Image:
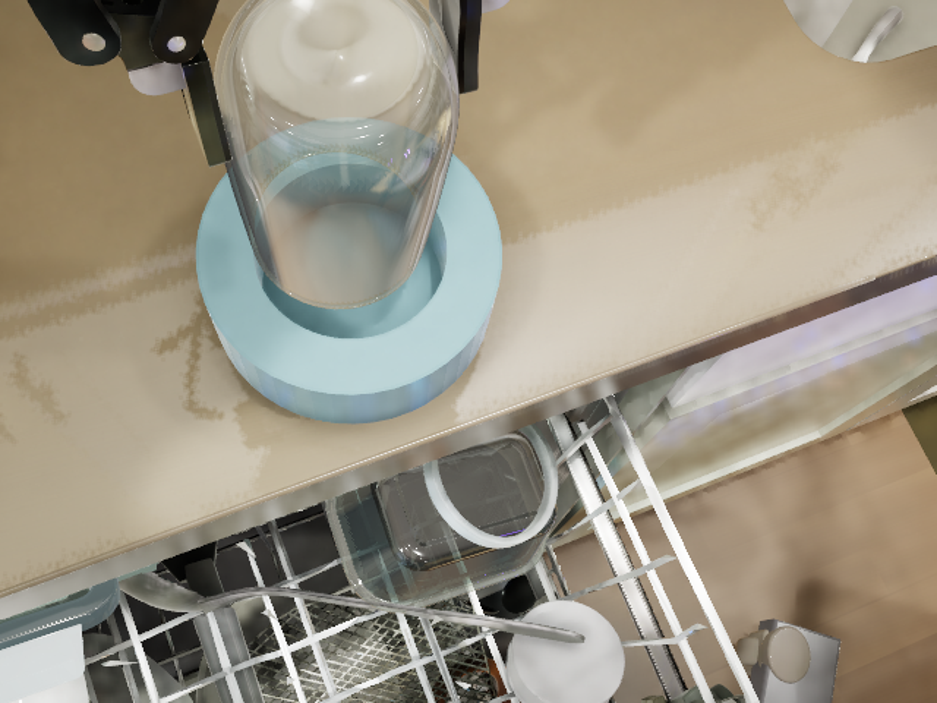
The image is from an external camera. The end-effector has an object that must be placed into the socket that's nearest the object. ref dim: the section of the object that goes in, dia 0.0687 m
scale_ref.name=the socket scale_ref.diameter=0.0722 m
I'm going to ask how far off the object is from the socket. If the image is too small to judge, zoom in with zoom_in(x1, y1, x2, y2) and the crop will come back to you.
zoom_in(90, 10, 620, 540)
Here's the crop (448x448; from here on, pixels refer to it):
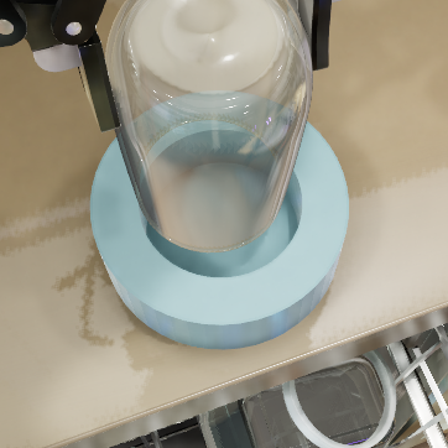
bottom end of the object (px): (210, 183)
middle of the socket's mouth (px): (221, 201)
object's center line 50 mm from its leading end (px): (210, 130)
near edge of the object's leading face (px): (215, 253)
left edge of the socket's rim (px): (138, 206)
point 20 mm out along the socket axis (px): (220, 181)
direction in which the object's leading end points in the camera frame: [-0.12, 0.30, 0.95]
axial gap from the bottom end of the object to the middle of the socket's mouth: 3.6 mm
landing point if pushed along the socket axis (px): (211, 187)
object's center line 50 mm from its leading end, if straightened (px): (206, 126)
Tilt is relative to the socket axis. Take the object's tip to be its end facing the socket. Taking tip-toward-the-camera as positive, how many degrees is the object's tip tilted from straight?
-2 degrees
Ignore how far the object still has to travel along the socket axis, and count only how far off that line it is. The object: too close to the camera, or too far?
Too far
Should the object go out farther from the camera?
No
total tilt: 3°
